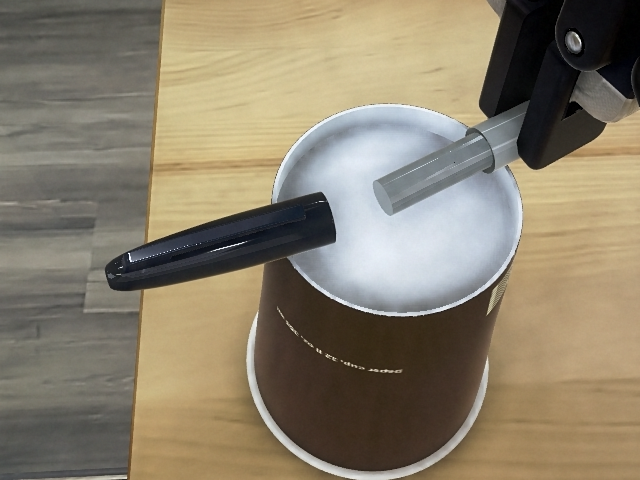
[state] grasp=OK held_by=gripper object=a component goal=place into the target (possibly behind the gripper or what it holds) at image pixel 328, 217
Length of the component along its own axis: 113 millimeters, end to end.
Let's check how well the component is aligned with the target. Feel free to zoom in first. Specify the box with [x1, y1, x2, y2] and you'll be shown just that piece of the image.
[270, 100, 500, 330]
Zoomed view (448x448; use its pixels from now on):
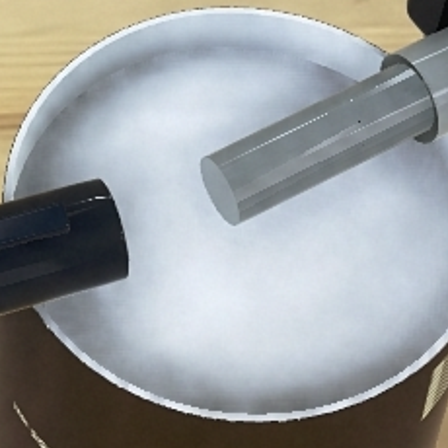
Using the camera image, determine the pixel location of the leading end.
(219, 191)
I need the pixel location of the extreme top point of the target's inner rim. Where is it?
(101, 185)
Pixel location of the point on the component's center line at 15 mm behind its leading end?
(327, 138)
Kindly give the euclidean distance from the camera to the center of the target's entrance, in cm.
16.8 cm
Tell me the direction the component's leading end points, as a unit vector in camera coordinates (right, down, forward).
[-0.88, 0.43, -0.20]
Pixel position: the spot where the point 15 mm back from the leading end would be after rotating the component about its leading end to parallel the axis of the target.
(337, 159)
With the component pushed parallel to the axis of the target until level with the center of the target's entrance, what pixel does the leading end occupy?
(115, 220)
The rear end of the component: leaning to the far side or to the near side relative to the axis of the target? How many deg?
3° to the far side
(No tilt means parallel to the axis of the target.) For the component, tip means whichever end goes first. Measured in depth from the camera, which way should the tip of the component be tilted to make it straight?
Away from the camera
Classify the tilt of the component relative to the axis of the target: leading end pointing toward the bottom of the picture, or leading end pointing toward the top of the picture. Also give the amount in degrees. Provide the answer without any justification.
10° down
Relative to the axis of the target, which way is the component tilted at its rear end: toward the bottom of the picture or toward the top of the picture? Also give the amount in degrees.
10° up
